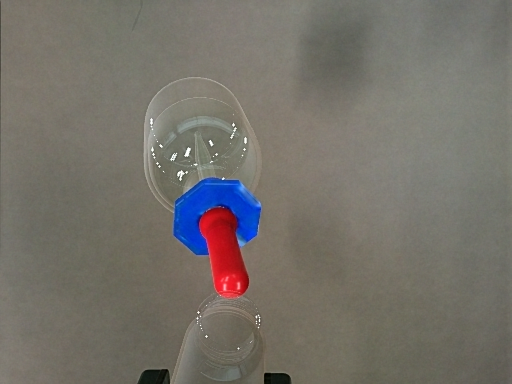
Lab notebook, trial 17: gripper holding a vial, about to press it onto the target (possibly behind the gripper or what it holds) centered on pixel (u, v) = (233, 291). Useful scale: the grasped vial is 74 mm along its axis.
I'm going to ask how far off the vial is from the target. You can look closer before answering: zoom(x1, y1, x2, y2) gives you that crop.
zoom(160, 244, 300, 384)
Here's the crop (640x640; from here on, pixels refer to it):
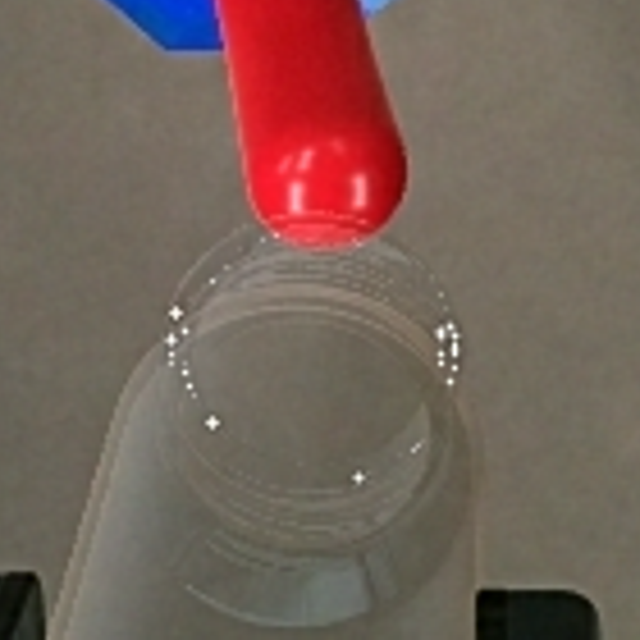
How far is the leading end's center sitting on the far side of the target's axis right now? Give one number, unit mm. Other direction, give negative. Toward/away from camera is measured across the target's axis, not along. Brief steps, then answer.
Leading end at [314, 350], target at [337, 215]
Gap along the axis ≈ 6.0 mm
Pushed straight on, it lands at [303, 297]
Its miss has a component of 72.5 px away from the camera
Scale that way ≈ 9.63 px/mm
Offset = 72.5 / 9.63 = 7.5 mm
So: +7.5
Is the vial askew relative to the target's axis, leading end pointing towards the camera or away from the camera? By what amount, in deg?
Away, 21 deg
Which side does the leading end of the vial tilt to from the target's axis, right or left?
Right
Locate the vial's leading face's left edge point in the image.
[166, 376]
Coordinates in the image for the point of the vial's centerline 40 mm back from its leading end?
[274, 629]
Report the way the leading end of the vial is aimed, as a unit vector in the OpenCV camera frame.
[0.02, -0.21, 0.98]
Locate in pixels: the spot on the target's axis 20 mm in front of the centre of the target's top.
[380, 399]
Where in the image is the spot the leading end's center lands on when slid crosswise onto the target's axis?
[349, 267]
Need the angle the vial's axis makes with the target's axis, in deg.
22 deg
